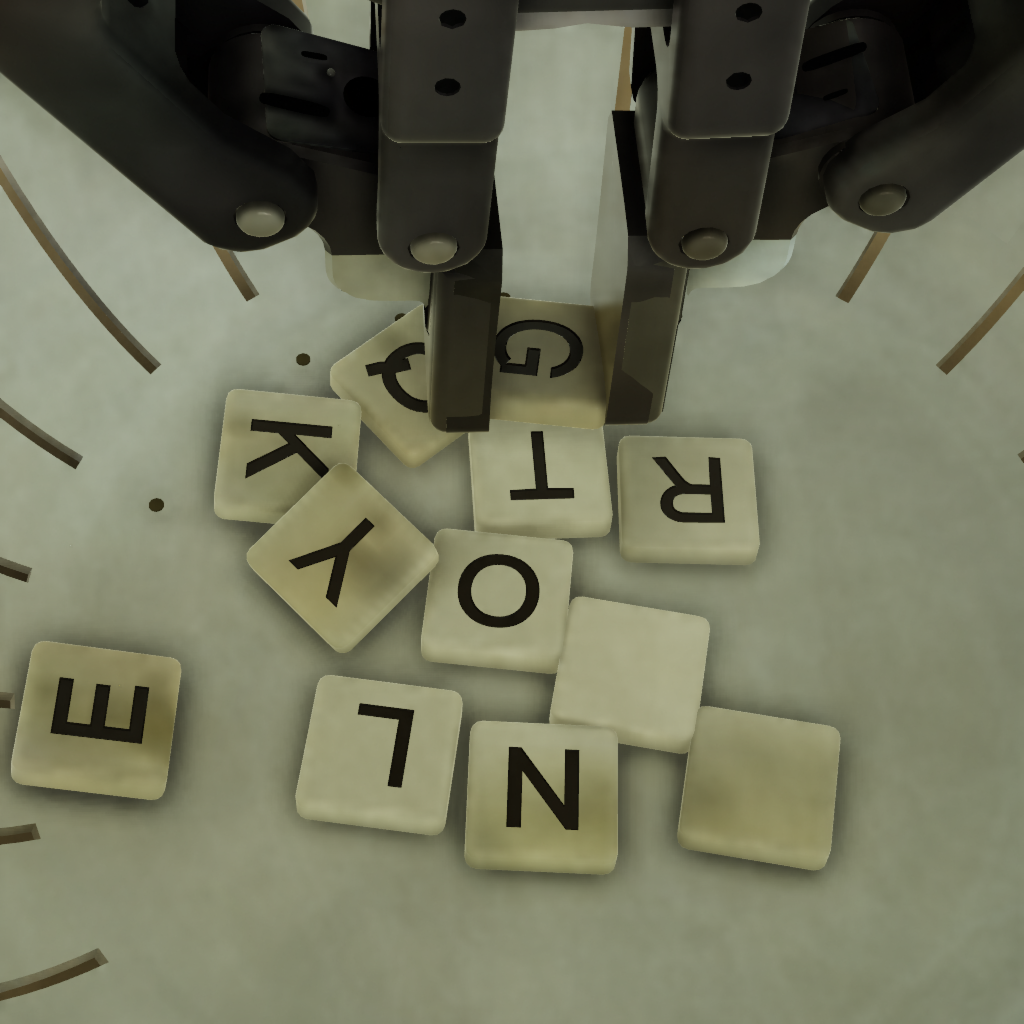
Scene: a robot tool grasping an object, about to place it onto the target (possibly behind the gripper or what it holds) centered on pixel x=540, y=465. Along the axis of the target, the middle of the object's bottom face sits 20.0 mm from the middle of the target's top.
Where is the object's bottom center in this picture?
[537, 373]
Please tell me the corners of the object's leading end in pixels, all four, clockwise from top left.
[474, 316], [615, 331], [604, 433], [456, 417]
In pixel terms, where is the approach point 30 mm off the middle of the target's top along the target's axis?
[553, 328]
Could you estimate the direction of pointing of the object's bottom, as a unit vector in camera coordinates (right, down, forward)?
[-0.04, 0.66, 0.75]
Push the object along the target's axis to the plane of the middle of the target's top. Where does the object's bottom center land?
[529, 461]
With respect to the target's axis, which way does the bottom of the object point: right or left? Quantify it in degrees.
Right, 1°
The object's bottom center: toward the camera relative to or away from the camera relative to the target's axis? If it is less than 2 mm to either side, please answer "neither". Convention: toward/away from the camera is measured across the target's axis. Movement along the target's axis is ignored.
neither
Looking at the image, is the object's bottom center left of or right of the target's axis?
Left
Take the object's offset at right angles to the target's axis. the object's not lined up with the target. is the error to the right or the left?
to the left
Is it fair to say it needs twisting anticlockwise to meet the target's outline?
Yes
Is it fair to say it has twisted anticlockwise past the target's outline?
No
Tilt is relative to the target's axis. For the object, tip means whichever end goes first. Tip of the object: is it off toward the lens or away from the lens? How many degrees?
Toward the lens, 8°
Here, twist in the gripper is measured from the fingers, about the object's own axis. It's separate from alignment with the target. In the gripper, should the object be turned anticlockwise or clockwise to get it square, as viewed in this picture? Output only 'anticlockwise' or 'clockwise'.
anticlockwise
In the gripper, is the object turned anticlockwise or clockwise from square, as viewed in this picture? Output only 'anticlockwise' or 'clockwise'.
clockwise
